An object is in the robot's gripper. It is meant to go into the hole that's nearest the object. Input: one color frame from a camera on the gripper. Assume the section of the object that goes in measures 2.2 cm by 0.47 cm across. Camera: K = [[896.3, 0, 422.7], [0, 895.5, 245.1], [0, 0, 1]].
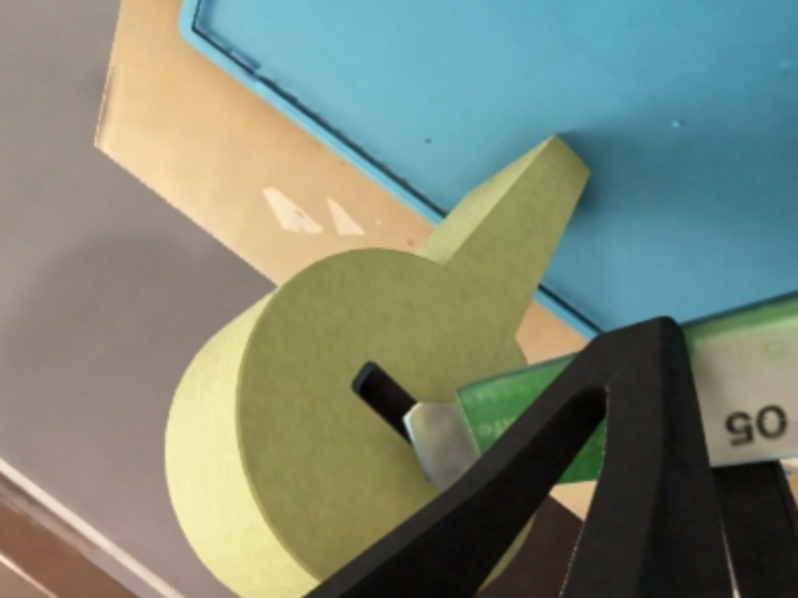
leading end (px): [414, 452]
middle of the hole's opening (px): [407, 417]
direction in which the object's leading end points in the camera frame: [-0.66, 0.28, 0.70]
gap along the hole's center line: 6 mm
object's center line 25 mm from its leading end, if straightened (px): [488, 428]
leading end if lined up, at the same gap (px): [421, 411]
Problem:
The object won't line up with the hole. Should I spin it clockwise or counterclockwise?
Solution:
Spin it 21.8° counterclockwise.
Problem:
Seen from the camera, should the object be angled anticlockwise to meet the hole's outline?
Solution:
Yes
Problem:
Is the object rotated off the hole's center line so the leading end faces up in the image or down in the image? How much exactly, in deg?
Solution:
4.8° up
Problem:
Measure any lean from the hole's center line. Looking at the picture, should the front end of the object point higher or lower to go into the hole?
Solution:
lower
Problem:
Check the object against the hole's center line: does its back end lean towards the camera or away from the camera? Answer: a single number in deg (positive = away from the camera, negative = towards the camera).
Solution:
7.4
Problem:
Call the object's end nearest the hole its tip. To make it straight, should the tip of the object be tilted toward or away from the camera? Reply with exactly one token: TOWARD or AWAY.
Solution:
AWAY
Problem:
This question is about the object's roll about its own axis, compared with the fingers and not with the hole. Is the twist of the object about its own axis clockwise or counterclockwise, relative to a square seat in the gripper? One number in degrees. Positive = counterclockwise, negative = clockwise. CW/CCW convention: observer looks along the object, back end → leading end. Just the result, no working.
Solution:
-25.5
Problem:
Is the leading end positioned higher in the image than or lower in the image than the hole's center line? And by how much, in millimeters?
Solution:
7 mm lower
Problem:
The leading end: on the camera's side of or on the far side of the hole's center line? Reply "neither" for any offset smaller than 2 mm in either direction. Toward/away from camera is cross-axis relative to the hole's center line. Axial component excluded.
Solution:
camera's side
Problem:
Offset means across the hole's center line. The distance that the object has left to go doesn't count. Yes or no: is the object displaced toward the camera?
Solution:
Yes
